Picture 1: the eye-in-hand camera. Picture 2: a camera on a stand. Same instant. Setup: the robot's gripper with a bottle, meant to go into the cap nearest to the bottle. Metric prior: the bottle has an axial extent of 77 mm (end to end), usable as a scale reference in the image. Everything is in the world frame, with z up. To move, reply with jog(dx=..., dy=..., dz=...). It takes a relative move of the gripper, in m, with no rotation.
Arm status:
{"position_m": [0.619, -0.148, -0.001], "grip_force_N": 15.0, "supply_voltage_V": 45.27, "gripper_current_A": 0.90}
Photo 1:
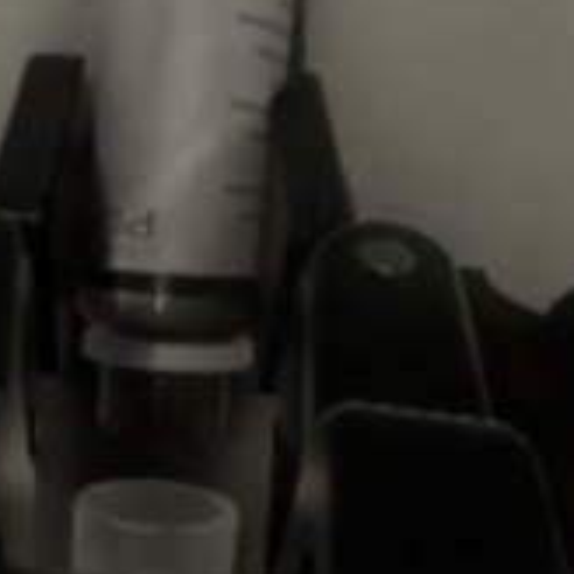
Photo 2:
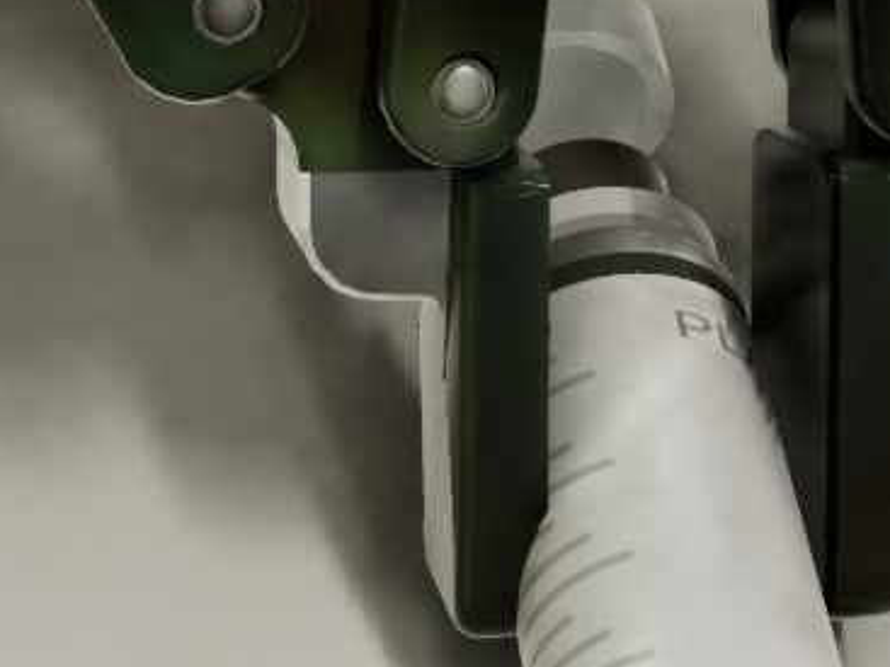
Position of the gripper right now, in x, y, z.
[0.619, -0.148, -0.001]
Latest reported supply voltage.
45.27 V
